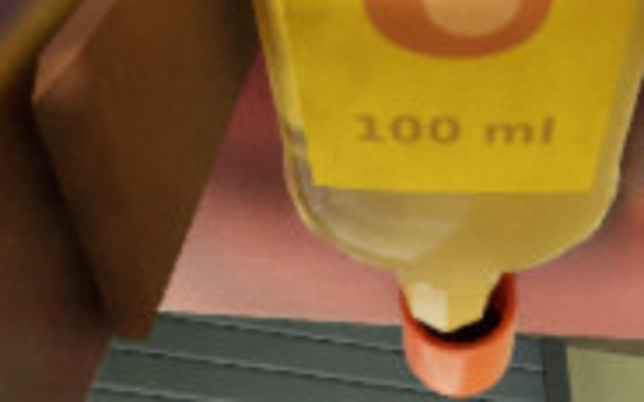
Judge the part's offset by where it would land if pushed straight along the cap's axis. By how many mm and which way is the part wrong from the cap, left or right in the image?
2 mm left
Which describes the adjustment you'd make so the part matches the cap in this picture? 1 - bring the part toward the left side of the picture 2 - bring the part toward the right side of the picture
2
